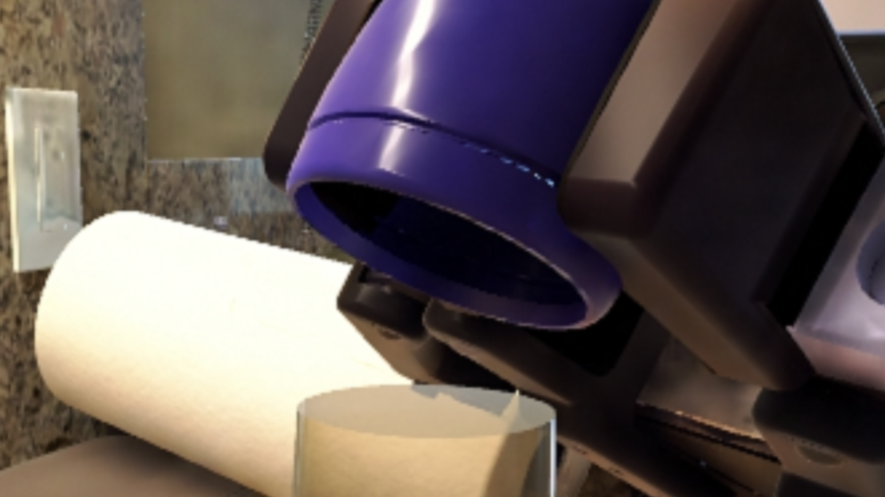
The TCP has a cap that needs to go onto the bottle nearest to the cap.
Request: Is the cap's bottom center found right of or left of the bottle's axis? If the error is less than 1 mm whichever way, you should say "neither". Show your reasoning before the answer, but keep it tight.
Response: Bottom at (432, 256), bottle at (421, 406)
Gap along the axis ≈ 14.4 mm
Pushed straight on, it lands at (426, 413)
Its miss has a component of 5.6 px right
Scale that way ≈ 11.31 px/mm
Offset = 5.6 / 11.31 = 0.5 mm
Answer: neither

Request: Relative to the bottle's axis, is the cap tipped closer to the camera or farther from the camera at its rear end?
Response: farther

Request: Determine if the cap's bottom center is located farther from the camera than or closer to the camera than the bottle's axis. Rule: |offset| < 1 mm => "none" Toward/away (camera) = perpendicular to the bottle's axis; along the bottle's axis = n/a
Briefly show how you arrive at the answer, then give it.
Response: Bottom at (432, 256), bottle at (421, 406)
Gap along the axis ≈ 14.4 mm
Pushed straight on, it lands at (426, 413)
Its miss has a component of 6.5 px closer to the camera
Scale that way ≈ 2.4 px/mm
Offset = 6.5 / 2.4 = 2.7 mm
Answer: closer

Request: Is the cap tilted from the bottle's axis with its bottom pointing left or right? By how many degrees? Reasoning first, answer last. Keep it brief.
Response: Bottom at (432, 256)
20 mm back along its center line: (539, 53)
If it were straight, that would be at (441, 16)
The difference has a component of 105.0 px right
At about 12.68 px/mm, that's 105.0 / 12.68 = 8.3 mm
Its rear end leans asin(8.3 / 20) = 25° that way, so its bottom points left
Answer: left, 25°

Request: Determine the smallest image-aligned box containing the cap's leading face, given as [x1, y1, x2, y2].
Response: [282, 172, 602, 333]
